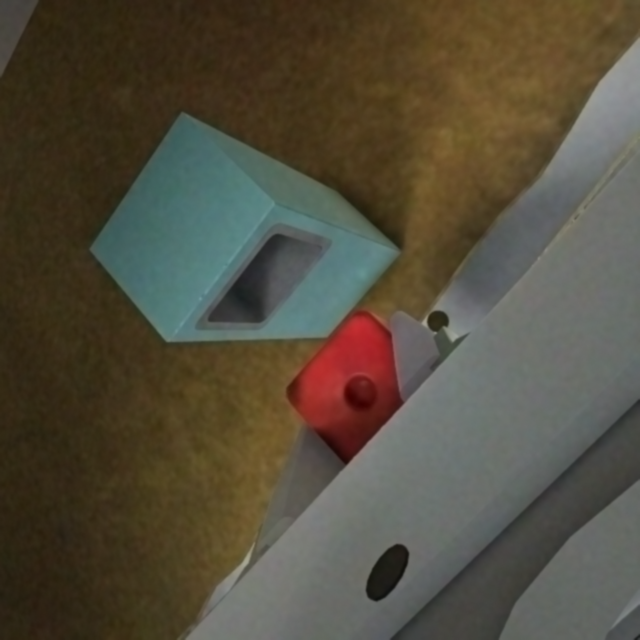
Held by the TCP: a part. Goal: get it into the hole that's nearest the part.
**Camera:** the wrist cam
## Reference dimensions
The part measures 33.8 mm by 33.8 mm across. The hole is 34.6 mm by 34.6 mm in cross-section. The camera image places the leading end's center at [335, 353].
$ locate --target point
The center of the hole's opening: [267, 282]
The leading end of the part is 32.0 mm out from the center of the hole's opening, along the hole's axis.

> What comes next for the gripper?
Twist the part 9 deg counterclockwise, as seen from its rear end. Then slide it straight in.
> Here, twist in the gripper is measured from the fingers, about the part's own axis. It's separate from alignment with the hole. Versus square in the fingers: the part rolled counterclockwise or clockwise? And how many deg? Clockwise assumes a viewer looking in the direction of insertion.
5 deg clockwise
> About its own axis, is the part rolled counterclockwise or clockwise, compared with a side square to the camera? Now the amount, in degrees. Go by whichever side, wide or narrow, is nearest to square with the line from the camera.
9 deg counterclockwise
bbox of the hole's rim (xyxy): [204, 232, 324, 323]
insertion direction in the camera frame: [-0.66, -0.68, 0.32]
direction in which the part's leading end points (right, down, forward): [-0.67, -0.67, 0.32]
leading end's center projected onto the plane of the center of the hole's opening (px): [267, 282]
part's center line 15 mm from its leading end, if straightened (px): [370, 389]
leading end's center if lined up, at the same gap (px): [335, 353]
